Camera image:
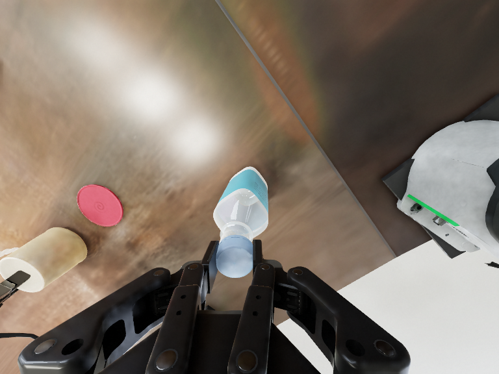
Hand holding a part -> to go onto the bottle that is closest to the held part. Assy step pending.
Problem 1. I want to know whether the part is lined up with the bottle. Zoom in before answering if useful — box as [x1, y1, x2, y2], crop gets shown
[180, 200, 280, 300]
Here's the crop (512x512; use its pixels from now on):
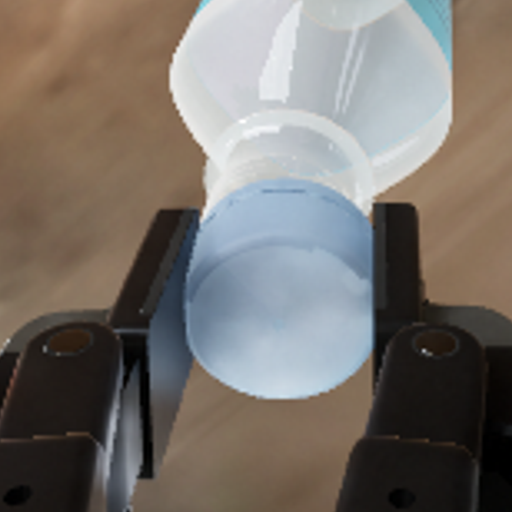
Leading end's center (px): [287, 257]
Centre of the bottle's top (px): [275, 241]
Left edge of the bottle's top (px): [199, 223]
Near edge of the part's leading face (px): [305, 177]
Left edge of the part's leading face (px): [194, 240]
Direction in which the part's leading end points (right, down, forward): [0.00, -0.31, 0.95]
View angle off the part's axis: 36°
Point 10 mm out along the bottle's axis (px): [265, 281]
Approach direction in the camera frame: [0.08, -0.37, 0.93]
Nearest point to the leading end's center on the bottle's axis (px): [268, 270]
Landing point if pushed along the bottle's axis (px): [293, 228]
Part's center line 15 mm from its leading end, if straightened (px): [272, 324]

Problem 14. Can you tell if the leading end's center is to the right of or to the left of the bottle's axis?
Right

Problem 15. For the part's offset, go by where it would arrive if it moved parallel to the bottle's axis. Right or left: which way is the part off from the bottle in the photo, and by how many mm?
Right, 3 mm

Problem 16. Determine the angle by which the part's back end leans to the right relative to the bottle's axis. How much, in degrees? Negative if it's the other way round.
+4

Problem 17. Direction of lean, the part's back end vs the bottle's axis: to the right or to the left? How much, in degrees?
Right, 4°

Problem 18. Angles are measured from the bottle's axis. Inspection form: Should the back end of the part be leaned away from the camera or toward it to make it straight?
The back end should be leaned 5° away from the camera.

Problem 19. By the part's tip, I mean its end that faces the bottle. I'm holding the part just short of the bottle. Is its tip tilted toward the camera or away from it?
Away from the camera.

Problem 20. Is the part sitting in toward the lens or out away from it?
in

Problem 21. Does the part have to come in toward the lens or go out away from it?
out
